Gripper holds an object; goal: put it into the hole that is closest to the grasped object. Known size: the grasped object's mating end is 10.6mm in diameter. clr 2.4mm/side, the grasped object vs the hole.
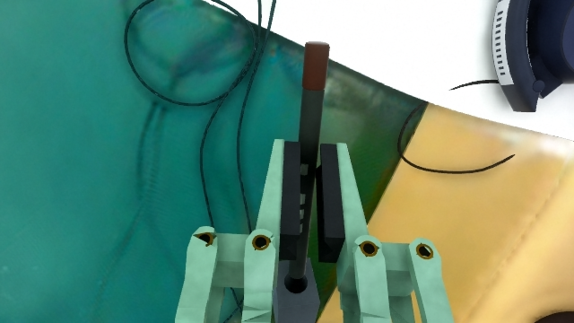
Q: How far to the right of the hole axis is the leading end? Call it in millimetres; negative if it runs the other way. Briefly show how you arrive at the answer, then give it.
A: Leading end at [296, 273], hole at [295, 281]
Gap along the axis ≈ 13.9 mm
Pushed straight in, it lands at [295, 284]
Its miss has a component of 0.5 px to the left
Scale that way ≈ 1.55 px/mm
Offset = 0.5 / 1.55 = 0.3 mm
Answer: -0.3
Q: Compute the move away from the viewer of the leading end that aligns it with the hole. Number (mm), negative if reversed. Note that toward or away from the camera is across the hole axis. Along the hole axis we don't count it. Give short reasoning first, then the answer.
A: Leading end at [296, 273], hole at [295, 281]
Gap along the axis ≈ 13.9 mm
Pushed straight in, it lands at [295, 284]
Its miss has a component of 2.4 px toward the viewer
Scale that way ≈ 1.46 px/mm
Offset = 2.4 / 1.46 = 1.6 mm
Answer: 1.6
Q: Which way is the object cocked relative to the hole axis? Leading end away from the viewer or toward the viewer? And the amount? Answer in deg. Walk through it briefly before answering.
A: If it were straight, the object would be seen about 28° from end-on
It's seen about 45° from end-on
Its back end leans 45 - 28 = 17° away from the viewer, so its leading end points toward the viewer
Answer: Toward, 17°
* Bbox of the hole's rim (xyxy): [284, 270, 307, 293]
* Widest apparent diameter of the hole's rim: 24 px
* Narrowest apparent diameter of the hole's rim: 22 px
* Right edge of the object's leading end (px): [305, 274]
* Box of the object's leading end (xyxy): [288, 267, 304, 280]
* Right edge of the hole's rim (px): [307, 283]
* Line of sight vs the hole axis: 27°
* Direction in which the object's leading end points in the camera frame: [-0.05, 0.89, 0.45]
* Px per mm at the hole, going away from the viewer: 1.5
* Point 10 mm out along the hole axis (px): [296, 274]
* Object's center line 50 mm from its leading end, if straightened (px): [302, 225]
